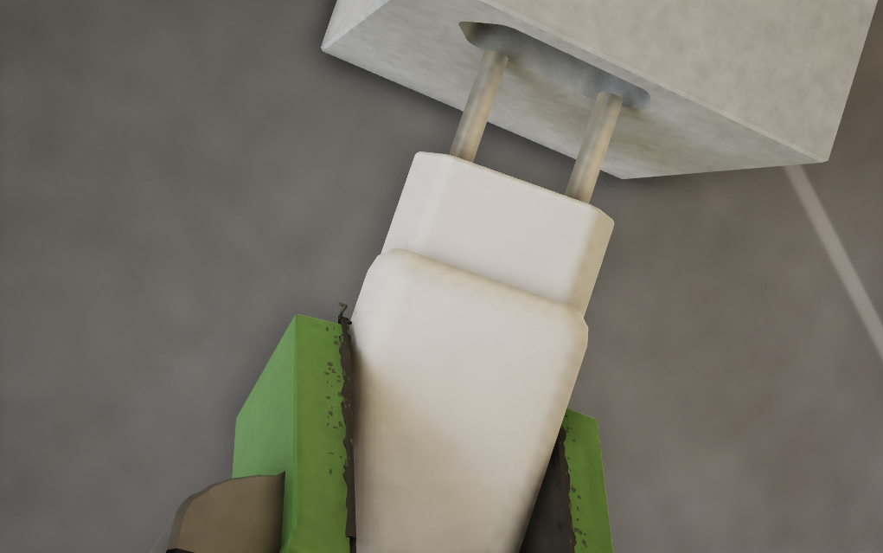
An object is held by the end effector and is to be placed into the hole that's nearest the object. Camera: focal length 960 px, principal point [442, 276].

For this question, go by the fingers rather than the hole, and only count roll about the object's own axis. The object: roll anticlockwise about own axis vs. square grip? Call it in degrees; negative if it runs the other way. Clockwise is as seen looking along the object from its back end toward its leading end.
16

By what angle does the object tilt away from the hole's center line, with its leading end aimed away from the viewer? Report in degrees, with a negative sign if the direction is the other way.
0

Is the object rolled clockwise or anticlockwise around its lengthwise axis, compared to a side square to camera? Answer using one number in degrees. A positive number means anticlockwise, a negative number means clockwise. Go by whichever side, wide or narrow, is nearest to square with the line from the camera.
-6

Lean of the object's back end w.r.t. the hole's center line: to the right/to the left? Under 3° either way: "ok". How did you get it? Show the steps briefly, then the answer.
Leading end at [553, 76]
50 mm back along its center line: [445, 395]
If it were straight, that would be at [448, 396]
The difference has a component of 2.5 px to the left
At about 6.86 px/mm, that's 2.5 / 6.86 = 0.4 mm
Its back end leans asin(0.4 / 50) = 0° that way
=> ok

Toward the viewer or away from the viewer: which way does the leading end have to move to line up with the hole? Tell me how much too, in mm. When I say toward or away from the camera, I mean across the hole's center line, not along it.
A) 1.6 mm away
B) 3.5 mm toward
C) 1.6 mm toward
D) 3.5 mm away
B

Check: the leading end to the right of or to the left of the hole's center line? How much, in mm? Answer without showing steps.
left, 0.1 mm
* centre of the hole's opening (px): [557, 67]
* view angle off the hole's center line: 73°
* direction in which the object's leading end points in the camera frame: [0.32, -0.94, 0.06]
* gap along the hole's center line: 0.4 mm
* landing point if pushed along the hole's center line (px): [554, 73]
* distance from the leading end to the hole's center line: 3.5 mm
